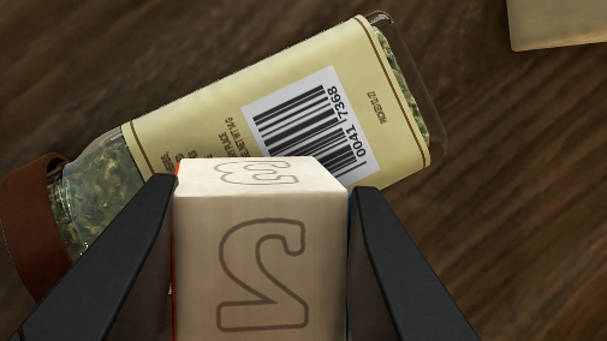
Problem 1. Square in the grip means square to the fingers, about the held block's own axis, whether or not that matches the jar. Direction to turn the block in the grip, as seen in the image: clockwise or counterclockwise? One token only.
clockwise
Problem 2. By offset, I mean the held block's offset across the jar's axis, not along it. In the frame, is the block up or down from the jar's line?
It's down from the line in the frame.
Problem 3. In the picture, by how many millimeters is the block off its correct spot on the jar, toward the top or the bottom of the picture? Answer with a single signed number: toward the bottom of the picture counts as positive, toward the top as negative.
+13.5 mm
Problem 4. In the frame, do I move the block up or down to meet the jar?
up
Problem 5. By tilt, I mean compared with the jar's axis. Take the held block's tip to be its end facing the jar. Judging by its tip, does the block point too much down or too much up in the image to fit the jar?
up
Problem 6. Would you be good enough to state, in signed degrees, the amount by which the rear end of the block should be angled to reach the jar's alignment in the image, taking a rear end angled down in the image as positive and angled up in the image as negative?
-7°
